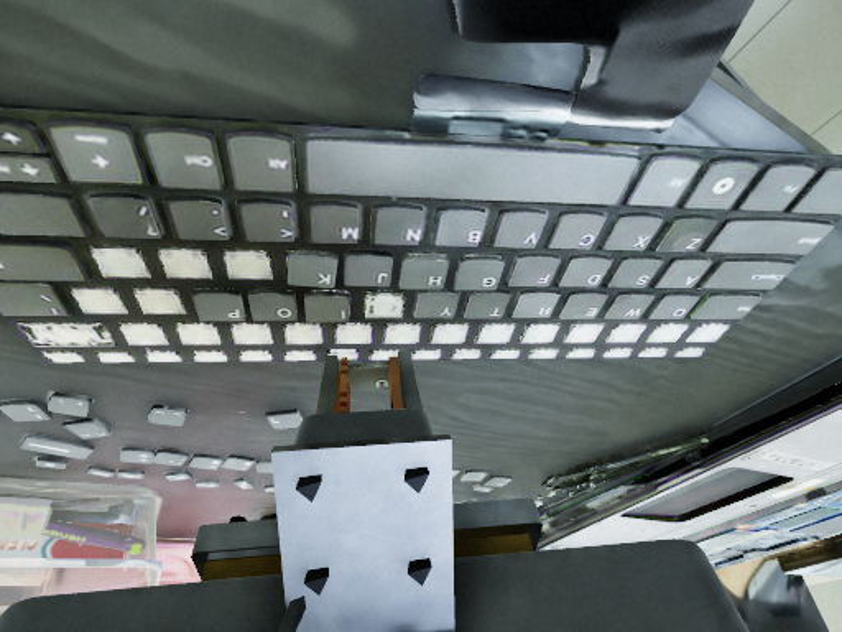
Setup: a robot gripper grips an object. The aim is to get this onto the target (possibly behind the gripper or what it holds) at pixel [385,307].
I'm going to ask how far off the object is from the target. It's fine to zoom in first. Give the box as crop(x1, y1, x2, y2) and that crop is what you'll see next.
crop(250, 240, 420, 410)
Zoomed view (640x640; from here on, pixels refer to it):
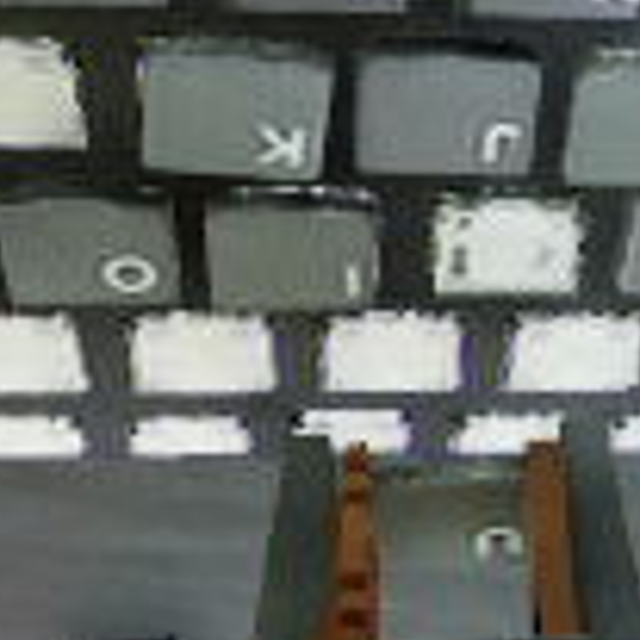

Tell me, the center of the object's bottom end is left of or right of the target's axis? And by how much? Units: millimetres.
6.7 mm left

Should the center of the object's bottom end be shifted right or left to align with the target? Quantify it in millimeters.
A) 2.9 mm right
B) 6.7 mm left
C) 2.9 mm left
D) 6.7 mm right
D

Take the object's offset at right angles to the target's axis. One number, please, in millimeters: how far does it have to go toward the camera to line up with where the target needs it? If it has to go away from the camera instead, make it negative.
+4.7 mm

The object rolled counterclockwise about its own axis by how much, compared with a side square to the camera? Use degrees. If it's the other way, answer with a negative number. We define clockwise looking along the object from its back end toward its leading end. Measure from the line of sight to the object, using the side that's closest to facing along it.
0

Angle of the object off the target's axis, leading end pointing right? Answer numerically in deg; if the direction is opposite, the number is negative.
0

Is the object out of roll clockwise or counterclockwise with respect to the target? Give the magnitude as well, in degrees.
4° counterclockwise

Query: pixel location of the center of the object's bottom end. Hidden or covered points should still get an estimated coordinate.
(450, 507)

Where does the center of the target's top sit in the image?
(510, 253)

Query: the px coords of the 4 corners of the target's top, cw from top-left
(440, 207), (589, 208), (576, 295), (434, 295)

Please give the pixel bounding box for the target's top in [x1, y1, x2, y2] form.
[434, 207, 589, 295]

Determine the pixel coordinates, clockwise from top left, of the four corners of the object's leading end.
(358, 465), (536, 457), (535, 545), (368, 554)

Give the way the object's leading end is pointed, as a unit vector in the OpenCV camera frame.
[-0.09, -0.80, 0.60]

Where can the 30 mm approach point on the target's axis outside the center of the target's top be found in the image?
(527, 526)

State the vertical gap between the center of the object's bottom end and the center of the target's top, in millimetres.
24.8

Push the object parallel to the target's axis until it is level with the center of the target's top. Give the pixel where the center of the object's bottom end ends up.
(442, 286)
